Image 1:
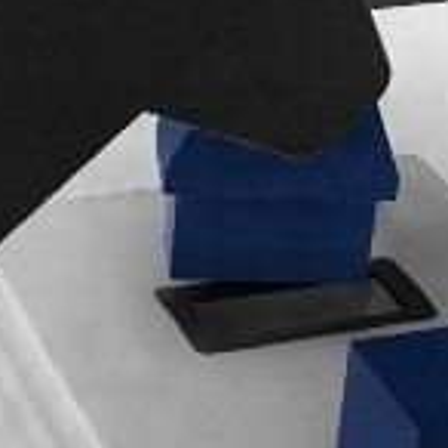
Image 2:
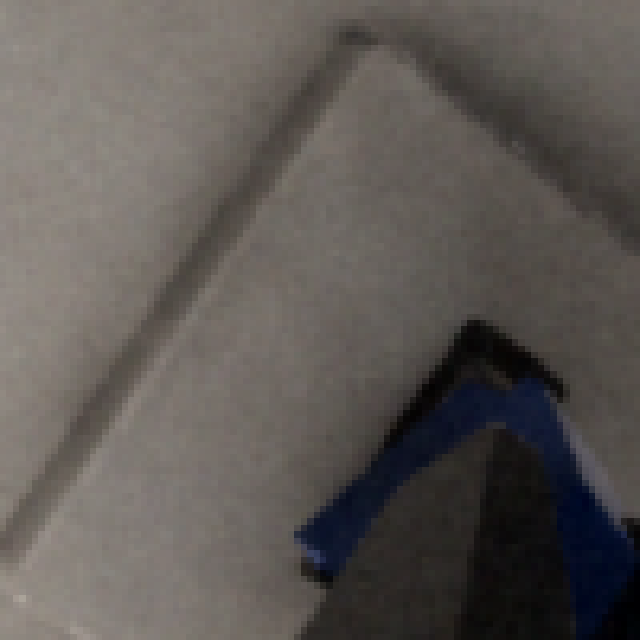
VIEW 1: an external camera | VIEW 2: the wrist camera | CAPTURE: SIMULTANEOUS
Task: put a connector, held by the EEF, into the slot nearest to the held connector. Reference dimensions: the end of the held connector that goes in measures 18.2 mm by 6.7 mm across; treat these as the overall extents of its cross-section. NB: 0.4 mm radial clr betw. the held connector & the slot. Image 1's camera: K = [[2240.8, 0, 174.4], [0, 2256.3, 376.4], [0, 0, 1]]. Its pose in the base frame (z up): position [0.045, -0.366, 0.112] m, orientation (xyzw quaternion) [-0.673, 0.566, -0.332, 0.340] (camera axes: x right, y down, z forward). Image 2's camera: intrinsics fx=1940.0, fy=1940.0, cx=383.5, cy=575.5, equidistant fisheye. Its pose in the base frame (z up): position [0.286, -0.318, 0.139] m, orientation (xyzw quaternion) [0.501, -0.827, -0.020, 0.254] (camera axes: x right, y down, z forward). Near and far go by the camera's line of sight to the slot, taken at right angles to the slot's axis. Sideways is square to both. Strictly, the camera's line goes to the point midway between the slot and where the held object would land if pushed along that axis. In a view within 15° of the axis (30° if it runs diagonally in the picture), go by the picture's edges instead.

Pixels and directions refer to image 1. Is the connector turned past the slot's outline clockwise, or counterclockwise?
clockwise
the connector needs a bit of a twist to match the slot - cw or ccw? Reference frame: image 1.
ccw
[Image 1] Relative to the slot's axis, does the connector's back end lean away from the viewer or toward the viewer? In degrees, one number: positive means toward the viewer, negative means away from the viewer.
-0.8
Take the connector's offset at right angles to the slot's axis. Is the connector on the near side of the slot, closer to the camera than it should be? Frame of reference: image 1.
No
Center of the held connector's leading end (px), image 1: (263,263)
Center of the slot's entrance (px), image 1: (298,303)
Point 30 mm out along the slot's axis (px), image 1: (331,1)
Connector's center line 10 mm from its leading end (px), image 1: (274,166)
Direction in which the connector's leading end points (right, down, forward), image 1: [-0.08, 0.84, 0.54]
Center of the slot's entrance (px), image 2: (438,476)
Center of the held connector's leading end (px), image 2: (405,487)
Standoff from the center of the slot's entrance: 2.7 mm
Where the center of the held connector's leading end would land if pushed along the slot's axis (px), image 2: (391,479)
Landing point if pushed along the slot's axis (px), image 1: (261,288)
